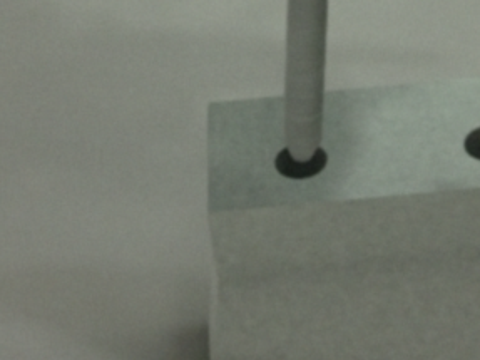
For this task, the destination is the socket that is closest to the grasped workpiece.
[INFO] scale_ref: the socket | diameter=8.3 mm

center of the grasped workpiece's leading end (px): [301, 156]
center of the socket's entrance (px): [301, 160]
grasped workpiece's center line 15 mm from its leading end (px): [304, 82]
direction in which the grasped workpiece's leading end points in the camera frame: [-0.03, 0.75, 0.66]
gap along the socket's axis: 6 mm
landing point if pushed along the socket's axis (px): [305, 183]
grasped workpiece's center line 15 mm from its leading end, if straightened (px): [290, 83]
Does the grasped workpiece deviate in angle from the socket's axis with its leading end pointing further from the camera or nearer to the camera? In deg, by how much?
further, 1°
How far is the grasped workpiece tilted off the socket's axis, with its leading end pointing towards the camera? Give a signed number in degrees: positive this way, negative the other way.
-1
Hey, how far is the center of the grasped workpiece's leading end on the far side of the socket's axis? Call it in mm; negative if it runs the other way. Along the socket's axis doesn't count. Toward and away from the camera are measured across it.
-5
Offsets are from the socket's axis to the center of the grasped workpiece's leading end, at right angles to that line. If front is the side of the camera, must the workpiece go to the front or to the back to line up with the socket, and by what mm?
To the back, 5 mm.
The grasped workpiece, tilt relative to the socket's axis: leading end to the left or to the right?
left
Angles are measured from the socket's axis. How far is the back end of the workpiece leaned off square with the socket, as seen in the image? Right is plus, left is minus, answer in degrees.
8°
